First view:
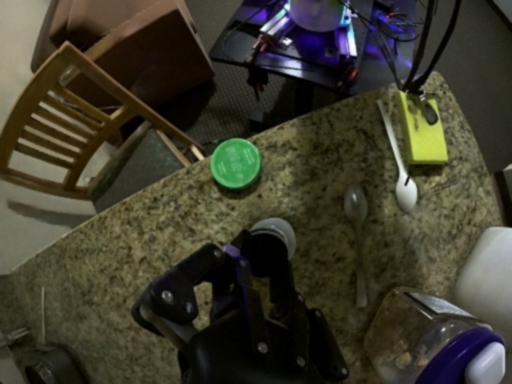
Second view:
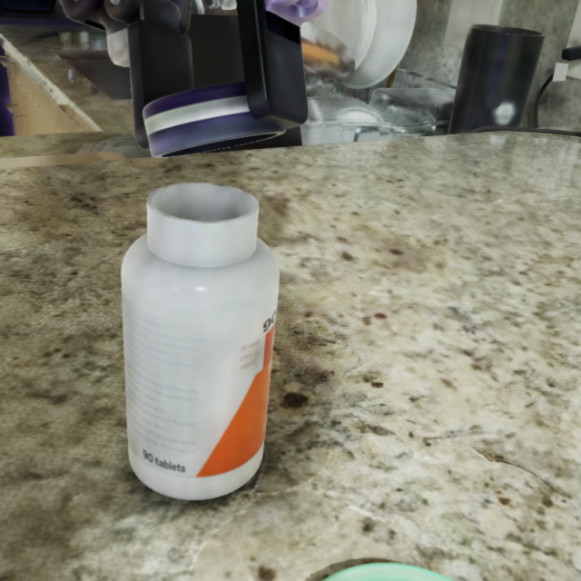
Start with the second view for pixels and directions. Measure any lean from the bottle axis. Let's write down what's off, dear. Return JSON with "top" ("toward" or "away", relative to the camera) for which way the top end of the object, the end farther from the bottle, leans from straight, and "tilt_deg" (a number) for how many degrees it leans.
{"top": "away", "tilt_deg": 20}
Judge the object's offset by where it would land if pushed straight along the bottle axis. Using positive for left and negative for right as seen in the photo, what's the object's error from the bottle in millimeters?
-4.3 mm
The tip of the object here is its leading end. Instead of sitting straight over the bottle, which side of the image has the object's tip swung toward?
Right
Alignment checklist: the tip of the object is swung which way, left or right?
right
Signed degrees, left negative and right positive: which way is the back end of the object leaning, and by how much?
-14°
